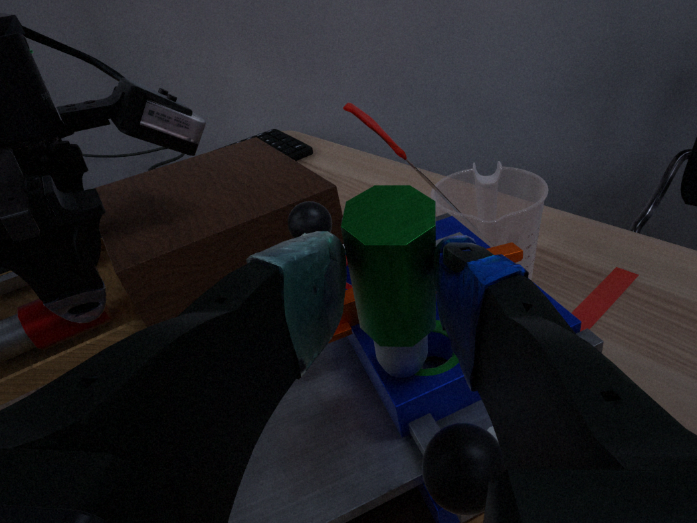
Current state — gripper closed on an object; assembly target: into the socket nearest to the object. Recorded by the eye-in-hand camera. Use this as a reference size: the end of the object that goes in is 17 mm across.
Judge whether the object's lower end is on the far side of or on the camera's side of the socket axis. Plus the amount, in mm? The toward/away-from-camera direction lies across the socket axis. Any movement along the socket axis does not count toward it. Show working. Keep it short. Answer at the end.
Leading end at [402, 359], socket at [427, 346]
Gap along the axis ≈ 2.0 mm
Pushed straight in, it lands at [403, 363]
Its miss has a component of 13.6 px towards the camera
Scale that way ≈ 2.13 px/mm
Offset = 13.6 / 2.13 = 6.4 mm
Final answer: Camera's side, 6.4 mm
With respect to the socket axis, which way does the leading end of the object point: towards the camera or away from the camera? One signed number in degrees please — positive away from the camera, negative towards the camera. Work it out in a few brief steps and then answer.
Leading end at [402, 359]
50 mm back along its center line: [392, 253]
If it were straight, that would be at [381, 231]
The difference has a component of 19.8 px towards the camera
At about 1.99 px/mm, that's 19.8 / 1.99 = 9.9 mm
Its back end leans asin(9.9 / 50) = 11° that way, so its leading end points away from the camera
Final answer: +11
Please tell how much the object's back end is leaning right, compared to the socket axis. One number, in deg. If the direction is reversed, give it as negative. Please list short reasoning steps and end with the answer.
Leading end at [402, 359]
50 mm back along its center line: [392, 253]
If it were straight, that would be at [381, 231]
The difference has a component of 9.3 px right
At about 3.77 px/mm, that's 9.3 / 3.77 = 2.5 mm
Its back end leans asin(2.5 / 50) = 3° that way, so its leading end points left
Final answer: +3
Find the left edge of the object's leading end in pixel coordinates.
[380, 361]
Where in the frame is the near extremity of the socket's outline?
[430, 367]
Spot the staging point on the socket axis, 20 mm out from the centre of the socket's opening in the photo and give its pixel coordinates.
[421, 301]
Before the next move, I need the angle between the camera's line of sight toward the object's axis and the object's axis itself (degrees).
33 deg
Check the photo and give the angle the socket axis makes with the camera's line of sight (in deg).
45 deg
